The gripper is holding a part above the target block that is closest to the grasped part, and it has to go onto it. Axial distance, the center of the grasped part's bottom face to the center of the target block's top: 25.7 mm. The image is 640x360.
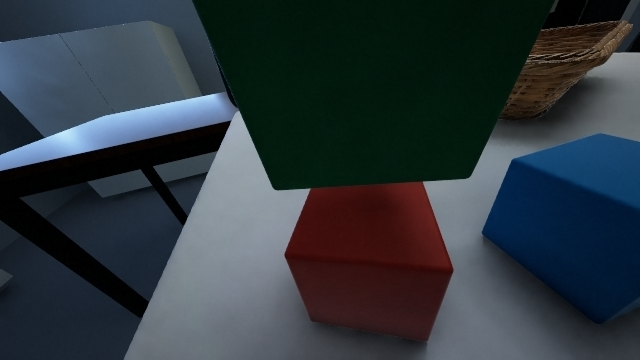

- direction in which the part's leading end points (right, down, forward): [0.15, 0.73, 0.67]

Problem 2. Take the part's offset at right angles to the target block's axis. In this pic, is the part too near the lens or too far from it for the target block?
Too far

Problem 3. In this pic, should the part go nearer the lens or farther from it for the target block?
Nearer
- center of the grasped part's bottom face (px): [358, 137]
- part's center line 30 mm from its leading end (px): [355, 31]

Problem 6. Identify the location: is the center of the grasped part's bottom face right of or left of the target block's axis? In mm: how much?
left, 0.5 mm
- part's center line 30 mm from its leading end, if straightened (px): [352, 31]
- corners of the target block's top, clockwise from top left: [315, 172], [420, 170], [457, 271], [281, 255]

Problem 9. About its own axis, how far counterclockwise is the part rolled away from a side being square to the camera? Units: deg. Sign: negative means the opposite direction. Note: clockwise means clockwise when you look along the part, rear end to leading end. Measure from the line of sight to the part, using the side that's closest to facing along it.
4
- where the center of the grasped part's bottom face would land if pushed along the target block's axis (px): [361, 195]

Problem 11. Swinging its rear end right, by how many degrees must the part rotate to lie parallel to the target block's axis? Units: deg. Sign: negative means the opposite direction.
-1

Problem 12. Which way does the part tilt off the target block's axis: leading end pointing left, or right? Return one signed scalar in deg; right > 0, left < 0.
-1
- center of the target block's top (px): [362, 205]
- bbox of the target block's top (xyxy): [281, 170, 457, 271]

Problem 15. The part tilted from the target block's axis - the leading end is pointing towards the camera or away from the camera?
away

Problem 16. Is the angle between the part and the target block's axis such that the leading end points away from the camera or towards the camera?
away

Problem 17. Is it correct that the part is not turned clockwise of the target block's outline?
Yes

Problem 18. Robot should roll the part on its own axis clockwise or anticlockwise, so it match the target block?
clockwise
